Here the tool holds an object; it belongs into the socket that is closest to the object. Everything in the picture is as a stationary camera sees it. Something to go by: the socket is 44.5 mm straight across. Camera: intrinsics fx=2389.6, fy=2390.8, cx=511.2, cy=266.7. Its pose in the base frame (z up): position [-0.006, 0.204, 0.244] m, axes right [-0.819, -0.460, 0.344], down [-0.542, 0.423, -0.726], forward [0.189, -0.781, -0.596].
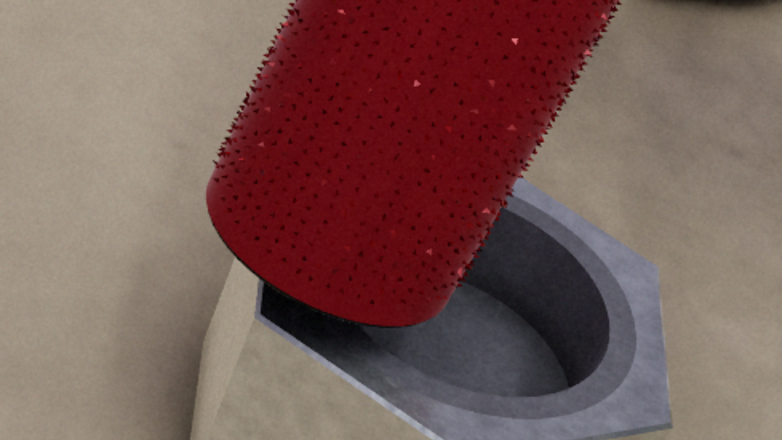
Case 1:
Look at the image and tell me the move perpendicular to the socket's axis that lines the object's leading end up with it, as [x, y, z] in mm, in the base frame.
[-17.1, -17.8, 0.0]

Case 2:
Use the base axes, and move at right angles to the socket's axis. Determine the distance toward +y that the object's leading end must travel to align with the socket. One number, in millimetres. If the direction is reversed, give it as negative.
-17.8

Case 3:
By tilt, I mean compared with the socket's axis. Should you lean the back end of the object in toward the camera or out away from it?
toward

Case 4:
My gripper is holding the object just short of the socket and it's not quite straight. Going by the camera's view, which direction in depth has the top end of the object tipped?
Away from the camera

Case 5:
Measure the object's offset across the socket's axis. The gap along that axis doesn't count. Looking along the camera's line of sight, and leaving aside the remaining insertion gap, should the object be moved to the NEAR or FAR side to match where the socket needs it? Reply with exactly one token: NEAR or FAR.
FAR

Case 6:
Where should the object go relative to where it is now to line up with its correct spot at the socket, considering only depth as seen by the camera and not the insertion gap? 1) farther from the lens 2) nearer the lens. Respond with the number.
1

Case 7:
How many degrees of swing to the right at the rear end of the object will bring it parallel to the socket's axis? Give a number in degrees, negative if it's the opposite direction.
-4.5

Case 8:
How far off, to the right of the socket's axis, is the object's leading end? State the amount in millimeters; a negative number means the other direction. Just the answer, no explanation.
-21.4

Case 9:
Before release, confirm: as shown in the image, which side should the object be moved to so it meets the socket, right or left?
Right

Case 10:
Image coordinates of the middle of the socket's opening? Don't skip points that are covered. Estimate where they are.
(469, 288)

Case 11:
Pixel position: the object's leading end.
(327, 243)

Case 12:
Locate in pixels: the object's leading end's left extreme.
(208, 182)

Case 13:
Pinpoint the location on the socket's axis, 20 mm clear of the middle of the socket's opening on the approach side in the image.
(516, 187)

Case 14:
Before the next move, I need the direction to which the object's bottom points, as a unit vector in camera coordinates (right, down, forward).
[-0.44, 0.76, 0.47]

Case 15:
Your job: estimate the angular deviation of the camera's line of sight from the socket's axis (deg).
52.6°

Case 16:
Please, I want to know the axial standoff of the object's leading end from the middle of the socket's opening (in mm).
6.5 mm

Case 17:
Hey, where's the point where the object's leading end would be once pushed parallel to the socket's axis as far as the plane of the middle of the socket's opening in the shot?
(314, 277)

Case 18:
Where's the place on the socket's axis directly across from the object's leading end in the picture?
(484, 256)
